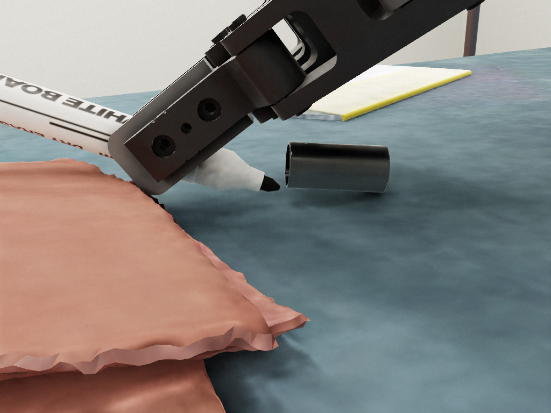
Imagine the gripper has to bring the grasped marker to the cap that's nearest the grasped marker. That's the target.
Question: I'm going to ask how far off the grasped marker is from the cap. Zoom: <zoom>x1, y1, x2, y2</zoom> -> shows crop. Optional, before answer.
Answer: <zoom>180, 90, 320, 230</zoom>
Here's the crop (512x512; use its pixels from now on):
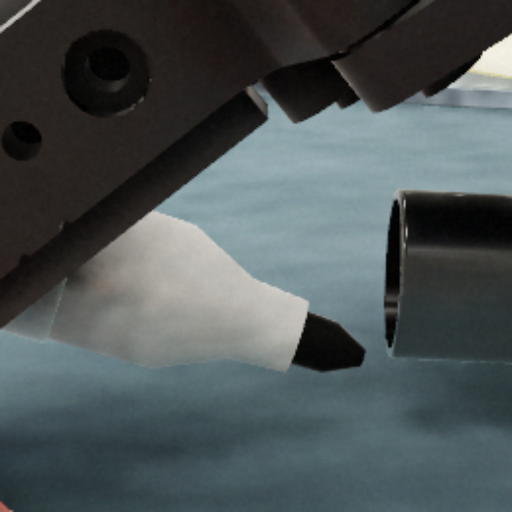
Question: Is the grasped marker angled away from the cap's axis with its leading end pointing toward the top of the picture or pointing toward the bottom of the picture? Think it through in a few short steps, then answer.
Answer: Leading end at [362, 357]
20 mm back along its center line: [139, 286]
If it were straight, that would be at [128, 348]
The difference has a component of 62.6 px toward the top of the picture
At about 11.77 px/mm, that's 62.6 / 11.77 = 5.3 mm
Its tail end leans asin(5.3 / 20) = 15° that way, so its leading end points toward the bottom of the picture
Answer: down
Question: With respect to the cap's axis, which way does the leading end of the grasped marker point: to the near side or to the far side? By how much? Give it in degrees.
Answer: far side, 3 degrees
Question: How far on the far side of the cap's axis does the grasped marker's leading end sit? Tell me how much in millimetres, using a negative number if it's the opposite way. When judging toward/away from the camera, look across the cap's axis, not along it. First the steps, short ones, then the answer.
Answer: Leading end at [362, 357], cap at [392, 273]
Gap along the axis ≈ 2.5 mm
Pushed straight in, it lands at [391, 359]
Its miss has a component of 2.5 px to the near side
Scale that way ≈ 1.17 px/mm
Offset = 2.5 / 1.17 = 2.1 mm
Answer: -2.1
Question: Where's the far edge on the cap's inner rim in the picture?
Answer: [385, 274]
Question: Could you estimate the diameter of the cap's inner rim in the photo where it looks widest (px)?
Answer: 150 px
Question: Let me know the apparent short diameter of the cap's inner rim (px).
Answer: 15 px
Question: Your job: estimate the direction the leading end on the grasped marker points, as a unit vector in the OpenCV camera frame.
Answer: [0.94, 0.30, 0.14]
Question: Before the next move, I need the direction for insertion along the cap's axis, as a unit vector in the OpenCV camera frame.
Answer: [1.00, 0.04, 0.08]
